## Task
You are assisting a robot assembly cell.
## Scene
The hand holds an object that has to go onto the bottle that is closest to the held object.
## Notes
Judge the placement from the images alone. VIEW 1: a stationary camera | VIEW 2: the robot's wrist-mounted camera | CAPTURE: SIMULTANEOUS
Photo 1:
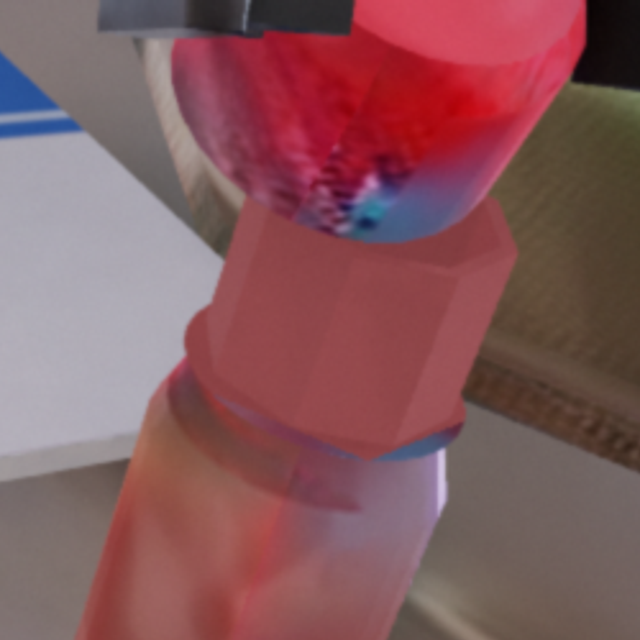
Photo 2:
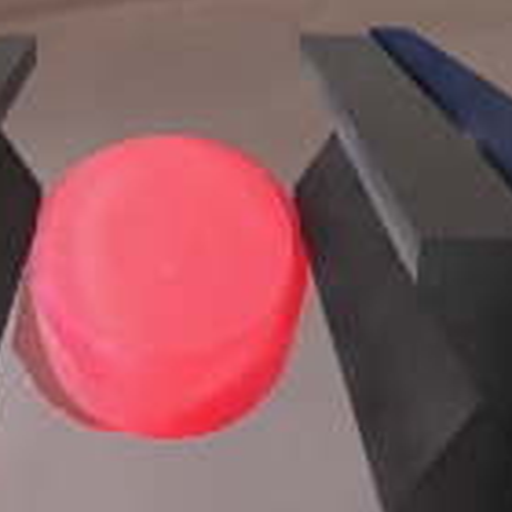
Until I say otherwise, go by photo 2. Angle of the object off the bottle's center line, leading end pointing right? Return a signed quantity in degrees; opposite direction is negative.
-0.3

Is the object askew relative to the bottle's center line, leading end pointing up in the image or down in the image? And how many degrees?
down, 21.8 deg

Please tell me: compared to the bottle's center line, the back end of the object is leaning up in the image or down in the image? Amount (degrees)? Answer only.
up, 21.8 deg

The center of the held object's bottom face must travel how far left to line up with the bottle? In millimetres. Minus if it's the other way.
8

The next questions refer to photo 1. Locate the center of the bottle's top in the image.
(387, 202)

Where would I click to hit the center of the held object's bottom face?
(334, 104)

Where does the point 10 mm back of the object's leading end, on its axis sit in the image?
(382, 23)

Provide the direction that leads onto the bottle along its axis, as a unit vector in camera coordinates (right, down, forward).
[-0.22, 0.78, 0.58]

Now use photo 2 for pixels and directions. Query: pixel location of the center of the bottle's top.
(104, 324)

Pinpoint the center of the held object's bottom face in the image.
(167, 320)

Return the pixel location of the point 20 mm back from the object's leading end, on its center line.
(168, 236)

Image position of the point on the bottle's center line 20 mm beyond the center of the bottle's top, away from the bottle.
(93, 315)

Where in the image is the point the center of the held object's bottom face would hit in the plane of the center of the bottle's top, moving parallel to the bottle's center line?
(168, 324)

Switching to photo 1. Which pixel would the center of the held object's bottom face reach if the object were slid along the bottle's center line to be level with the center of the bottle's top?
(304, 193)

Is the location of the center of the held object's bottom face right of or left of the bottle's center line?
left

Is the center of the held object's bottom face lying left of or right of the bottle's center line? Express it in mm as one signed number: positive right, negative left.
-7
